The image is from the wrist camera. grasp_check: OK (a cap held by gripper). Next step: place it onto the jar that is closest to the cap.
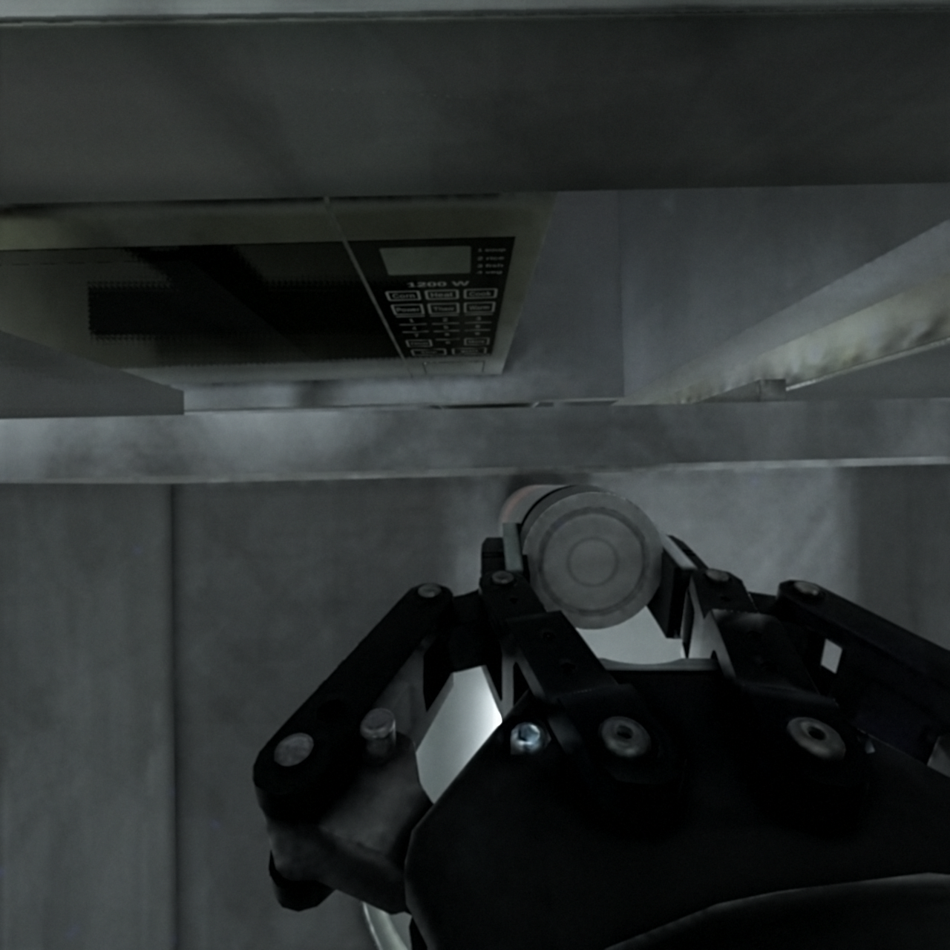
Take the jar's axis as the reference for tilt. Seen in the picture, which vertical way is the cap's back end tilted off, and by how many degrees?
Down, 8°

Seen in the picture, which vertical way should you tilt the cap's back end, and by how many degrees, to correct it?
Up, 8°

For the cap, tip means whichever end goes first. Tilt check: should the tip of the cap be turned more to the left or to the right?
left

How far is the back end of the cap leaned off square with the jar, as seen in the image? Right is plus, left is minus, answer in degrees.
-2°

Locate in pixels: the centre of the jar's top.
(577,546)

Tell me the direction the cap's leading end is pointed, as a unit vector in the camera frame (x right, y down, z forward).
[0.02, -0.13, 0.99]

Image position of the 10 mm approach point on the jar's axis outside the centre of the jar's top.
(585,550)

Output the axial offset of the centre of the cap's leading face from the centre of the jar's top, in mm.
9

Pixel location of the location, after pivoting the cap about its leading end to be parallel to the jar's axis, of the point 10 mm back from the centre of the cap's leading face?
(591,554)

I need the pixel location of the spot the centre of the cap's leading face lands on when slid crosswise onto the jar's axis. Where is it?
(584,550)

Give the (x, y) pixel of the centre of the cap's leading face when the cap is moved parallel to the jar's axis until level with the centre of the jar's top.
(577,546)

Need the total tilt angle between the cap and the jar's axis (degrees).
9

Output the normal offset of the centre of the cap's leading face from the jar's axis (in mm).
0
